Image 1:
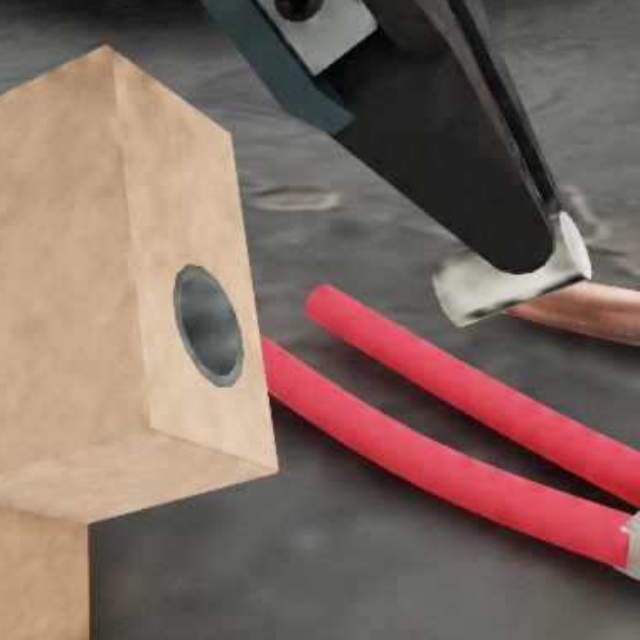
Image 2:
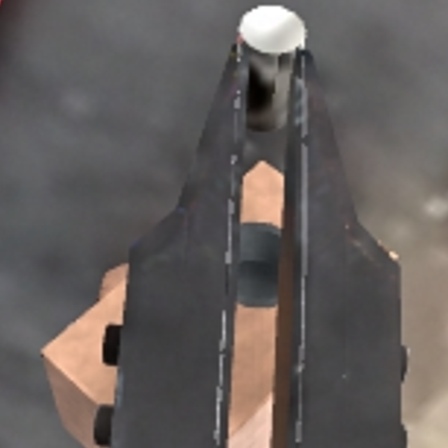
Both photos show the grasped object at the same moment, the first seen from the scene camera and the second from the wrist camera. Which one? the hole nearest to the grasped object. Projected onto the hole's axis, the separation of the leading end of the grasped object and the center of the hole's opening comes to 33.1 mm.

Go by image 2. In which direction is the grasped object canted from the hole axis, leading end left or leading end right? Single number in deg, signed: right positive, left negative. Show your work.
Leading end at (262, 108)
10 mm back along its center line: (267, 65)
If it were straight, that would be at (267, 62)
The difference has a component of 1.0 px right
At about 6.91 px/mm, that's 1.0 / 6.91 = 0.1 mm
Its rear end leans asin(0.1 / 10) = 1° that way, so its leading end points left
So: -1
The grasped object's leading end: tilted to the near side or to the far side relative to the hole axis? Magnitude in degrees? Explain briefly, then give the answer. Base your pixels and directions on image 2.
Leading end at (262, 108)
10 mm back along its center line: (267, 65)
If it were straight, that would be at (267, 62)
The difference has a component of 3.1 px to the near side
At about 4.86 px/mm, that's 3.1 / 4.86 = 0.6 mm
Its rear end leans asin(0.6 / 10) = 3° that way, so its leading end points to the far side
So: 3° to the far side
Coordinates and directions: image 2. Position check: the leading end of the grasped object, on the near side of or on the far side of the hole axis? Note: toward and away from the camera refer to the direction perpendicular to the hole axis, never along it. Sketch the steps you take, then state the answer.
Image 2: leading end at (262, 108), hole at (258, 263)
Image 1: leading end at (448, 294), hole at (209, 325)
Let g be the gap along the axis, d the offset away from image 2's camera, and s the offset to the right in image 2
s ≈ -2.5 mm
In image 2 it looks 23.5 mm out along the axis: 0.54 g + 0.84 d + 0.01 s = 23.5
In image 1 it looks 31.1 mm out along the axis: 0.89 g + 0.09 d - 0.45 s = 31.1
Solving: g = 33.0 mm, d = 6.8 mm
So: Far side
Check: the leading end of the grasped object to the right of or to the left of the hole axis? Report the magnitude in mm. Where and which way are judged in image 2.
2.5 mm left
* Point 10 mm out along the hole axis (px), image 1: (270, 304)
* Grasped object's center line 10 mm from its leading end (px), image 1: (519, 267)
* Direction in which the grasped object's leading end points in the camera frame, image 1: [-0.81, 0.35, 0.47]
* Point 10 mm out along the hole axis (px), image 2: (262, 232)
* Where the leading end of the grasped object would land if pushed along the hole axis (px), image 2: (248, 230)
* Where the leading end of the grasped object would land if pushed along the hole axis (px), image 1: (235, 363)
